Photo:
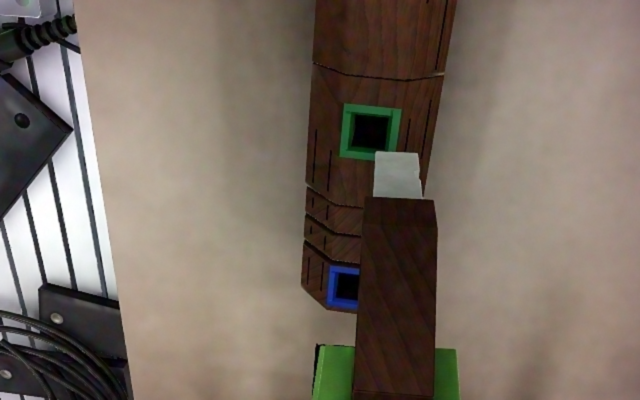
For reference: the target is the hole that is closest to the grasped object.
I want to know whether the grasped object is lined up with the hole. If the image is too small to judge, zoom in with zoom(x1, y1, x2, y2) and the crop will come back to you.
zoom(280, 70, 480, 270)
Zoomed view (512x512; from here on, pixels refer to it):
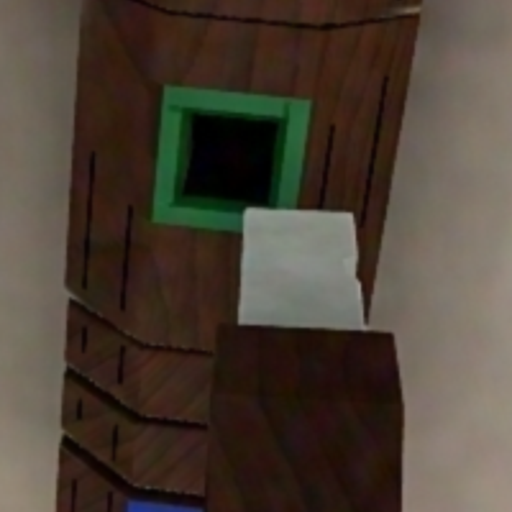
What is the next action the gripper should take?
Swing the grasped object's tail end 5 degrees towards the camera, pivoting on its leading end. Turn it 4 degrees clockwise, as seen from its tail end. Shift the grasped object 9.3 mm left and 5.0 mm away from the camera. Then guide it straight in.
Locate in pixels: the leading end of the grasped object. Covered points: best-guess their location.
(295, 244)
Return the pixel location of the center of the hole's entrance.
(229, 163)
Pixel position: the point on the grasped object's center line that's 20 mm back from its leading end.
(296, 332)
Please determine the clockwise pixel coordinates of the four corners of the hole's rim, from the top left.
(185, 110), (284, 121), (272, 213), (176, 203)
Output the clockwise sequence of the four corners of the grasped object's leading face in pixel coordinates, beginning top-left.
(253, 202), (342, 206), (335, 284), (249, 280)
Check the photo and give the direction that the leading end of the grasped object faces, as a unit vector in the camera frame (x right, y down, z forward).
[0.11, -0.51, 0.85]
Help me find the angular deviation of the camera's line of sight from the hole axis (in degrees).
19
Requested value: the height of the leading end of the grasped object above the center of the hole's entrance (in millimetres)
41.4
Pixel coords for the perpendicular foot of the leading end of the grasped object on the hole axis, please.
(212, 277)
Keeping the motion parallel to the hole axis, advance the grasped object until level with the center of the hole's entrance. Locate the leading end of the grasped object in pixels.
(296, 134)
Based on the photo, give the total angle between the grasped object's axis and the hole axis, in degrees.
5
